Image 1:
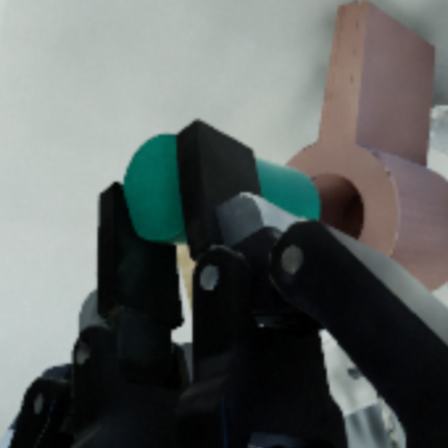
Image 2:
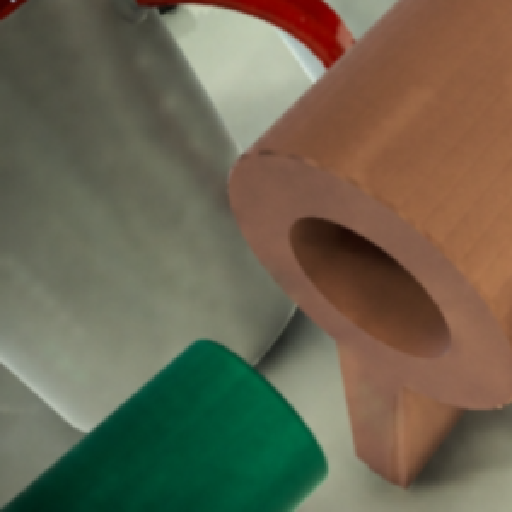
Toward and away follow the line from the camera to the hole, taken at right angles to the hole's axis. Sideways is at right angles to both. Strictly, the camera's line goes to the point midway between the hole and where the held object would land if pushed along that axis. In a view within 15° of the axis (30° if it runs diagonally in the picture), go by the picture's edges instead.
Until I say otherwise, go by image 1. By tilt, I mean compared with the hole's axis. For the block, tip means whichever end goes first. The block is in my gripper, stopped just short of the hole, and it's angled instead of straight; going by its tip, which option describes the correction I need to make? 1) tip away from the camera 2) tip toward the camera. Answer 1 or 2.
2
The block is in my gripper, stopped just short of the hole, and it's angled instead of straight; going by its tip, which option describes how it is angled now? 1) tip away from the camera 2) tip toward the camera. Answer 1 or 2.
1
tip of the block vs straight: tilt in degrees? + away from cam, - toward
+6.9°
